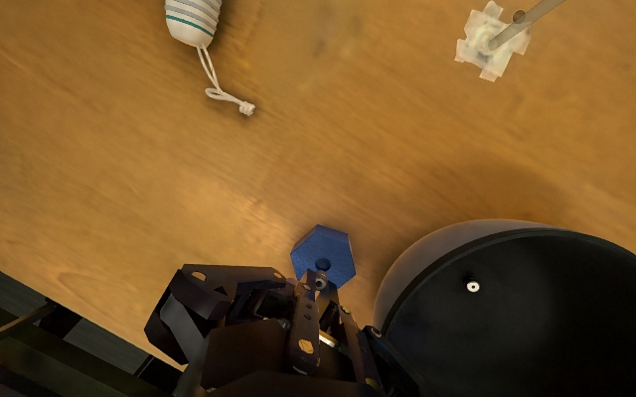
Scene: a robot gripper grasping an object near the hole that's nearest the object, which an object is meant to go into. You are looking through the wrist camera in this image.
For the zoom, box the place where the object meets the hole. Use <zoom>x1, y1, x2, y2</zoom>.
<zoom>280, 210, 380, 310</zoom>
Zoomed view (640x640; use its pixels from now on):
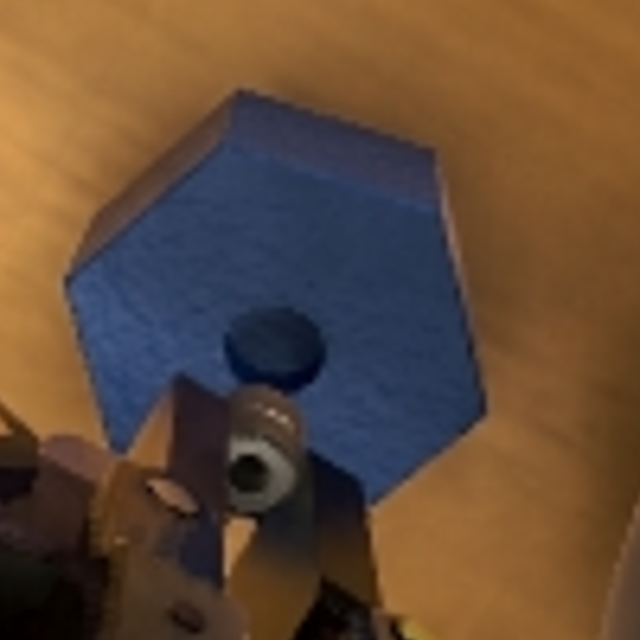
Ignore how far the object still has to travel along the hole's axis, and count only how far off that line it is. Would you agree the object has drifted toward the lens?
Yes
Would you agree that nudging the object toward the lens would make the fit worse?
Yes
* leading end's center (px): (257, 427)
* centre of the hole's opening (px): (274, 350)
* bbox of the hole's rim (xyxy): [225, 304, 324, 396]
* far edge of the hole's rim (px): (267, 396)
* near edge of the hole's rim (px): (281, 305)
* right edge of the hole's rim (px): (324, 359)
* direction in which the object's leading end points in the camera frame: [0.10, -0.22, 0.97]
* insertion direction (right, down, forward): [0.09, -0.22, 0.97]
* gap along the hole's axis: 25.0 mm
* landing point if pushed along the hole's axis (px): (273, 327)
